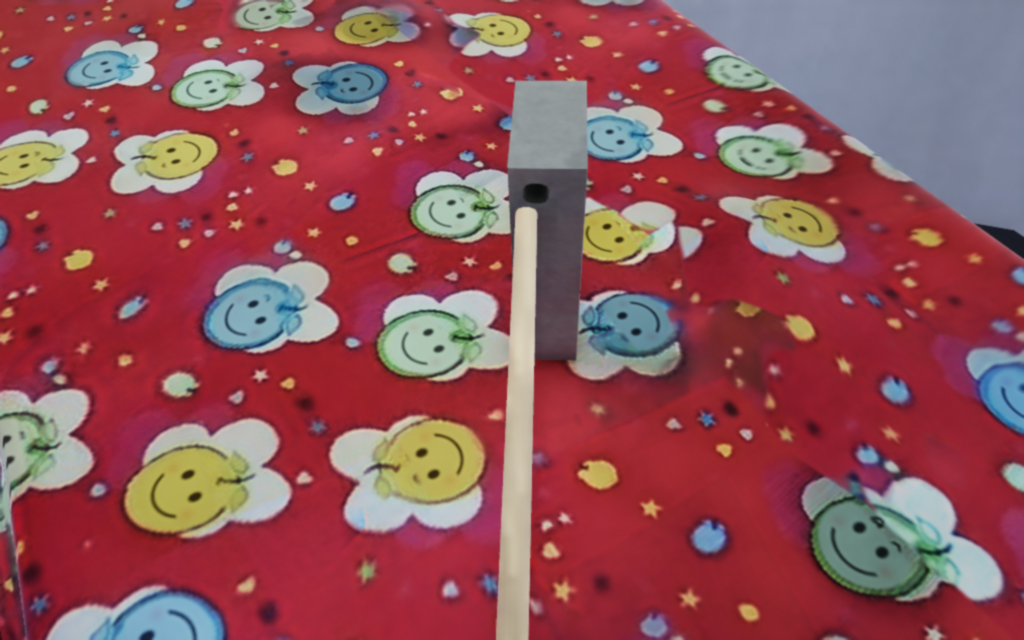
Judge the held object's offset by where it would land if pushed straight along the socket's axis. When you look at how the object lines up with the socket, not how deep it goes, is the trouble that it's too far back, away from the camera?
No

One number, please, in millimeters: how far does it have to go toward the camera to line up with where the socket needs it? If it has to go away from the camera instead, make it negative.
-2.9 mm

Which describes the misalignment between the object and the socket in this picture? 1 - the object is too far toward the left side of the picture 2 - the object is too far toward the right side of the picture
1
